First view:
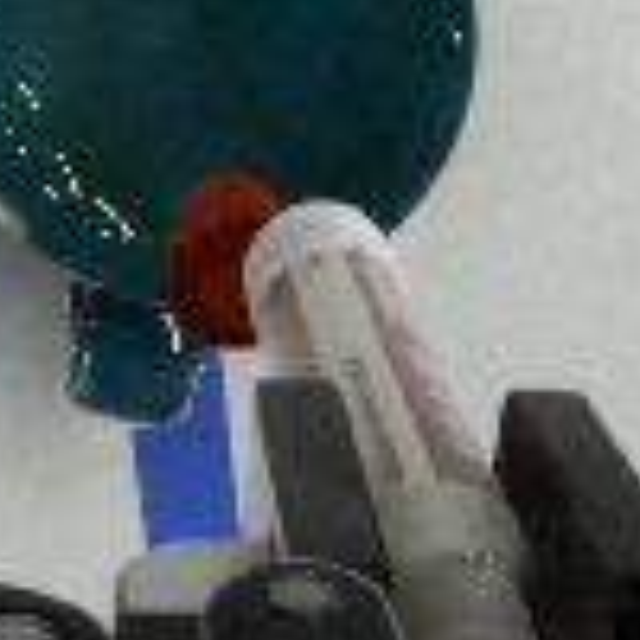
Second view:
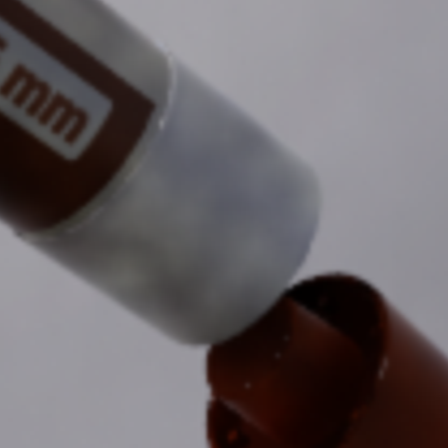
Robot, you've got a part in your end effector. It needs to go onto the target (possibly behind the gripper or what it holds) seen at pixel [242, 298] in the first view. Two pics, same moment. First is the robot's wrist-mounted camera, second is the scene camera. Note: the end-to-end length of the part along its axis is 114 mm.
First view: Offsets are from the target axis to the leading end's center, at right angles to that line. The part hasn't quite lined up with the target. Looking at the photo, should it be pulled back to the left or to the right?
It should be pulled back to the left.
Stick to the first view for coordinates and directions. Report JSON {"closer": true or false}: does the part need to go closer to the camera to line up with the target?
{"closer": false}
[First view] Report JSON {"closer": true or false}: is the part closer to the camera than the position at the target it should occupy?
{"closer": true}
